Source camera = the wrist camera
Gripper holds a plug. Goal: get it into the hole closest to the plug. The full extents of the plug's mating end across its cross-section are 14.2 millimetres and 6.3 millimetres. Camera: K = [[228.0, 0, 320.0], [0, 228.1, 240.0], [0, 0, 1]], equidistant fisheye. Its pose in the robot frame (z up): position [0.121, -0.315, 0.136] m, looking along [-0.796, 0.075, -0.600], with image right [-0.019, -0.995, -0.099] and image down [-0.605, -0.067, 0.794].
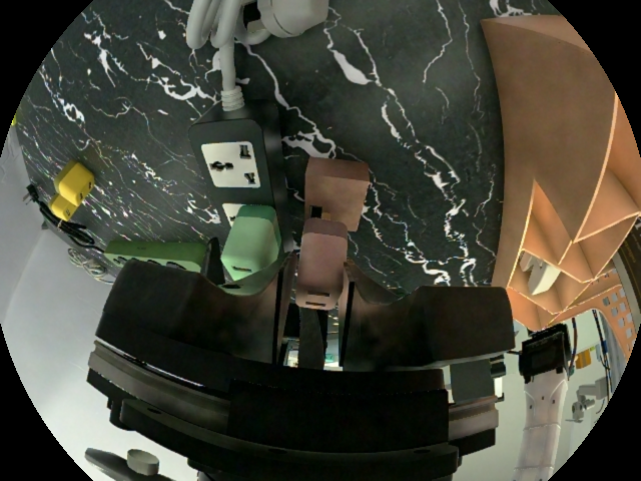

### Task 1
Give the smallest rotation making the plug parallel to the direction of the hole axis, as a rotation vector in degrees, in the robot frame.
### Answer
[-1, 2, 0]
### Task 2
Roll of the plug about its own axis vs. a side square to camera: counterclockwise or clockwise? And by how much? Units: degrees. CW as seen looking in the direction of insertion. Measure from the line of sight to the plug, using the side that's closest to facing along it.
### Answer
Clockwise, 4°
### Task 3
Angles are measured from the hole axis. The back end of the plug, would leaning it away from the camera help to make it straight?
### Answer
No
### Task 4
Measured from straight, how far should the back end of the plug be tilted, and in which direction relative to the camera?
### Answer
2°, toward the camera
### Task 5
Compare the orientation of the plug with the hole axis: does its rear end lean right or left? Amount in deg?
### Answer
Right, 1°
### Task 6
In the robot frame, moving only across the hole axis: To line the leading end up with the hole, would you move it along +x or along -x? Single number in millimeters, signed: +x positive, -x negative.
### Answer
0.7
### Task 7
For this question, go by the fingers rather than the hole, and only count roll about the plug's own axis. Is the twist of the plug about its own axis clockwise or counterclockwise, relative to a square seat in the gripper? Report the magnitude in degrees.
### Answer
Clockwise, 6°
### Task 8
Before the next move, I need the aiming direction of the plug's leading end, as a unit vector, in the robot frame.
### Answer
[0.03, 0.01, -1.00]
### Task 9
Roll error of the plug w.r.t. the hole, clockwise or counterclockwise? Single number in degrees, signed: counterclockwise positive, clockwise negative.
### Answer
-4
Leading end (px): (325,219)
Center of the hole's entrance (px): (315,214)
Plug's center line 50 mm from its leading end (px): (318,282)
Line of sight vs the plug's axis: 49°
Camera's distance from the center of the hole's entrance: 16.7 cm
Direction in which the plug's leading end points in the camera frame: [0.09, -0.81, 0.58]
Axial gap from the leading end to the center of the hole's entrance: 3.0 mm
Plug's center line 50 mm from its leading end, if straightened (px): (317,281)
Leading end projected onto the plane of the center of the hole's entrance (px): (325,216)
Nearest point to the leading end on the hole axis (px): (315,217)
